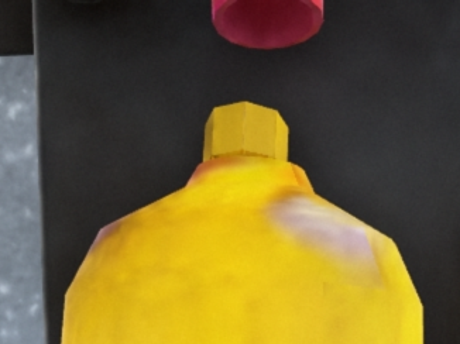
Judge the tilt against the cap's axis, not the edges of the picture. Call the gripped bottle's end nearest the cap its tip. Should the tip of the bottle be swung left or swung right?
It should be swung left.
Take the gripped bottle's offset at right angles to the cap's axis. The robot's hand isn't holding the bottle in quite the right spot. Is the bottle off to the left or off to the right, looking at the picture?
It's off to the left.
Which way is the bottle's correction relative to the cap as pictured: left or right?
Right
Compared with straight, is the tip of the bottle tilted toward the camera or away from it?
The tip is tilted 12° away from the camera.
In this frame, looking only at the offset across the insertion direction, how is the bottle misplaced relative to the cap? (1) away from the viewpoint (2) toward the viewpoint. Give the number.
1
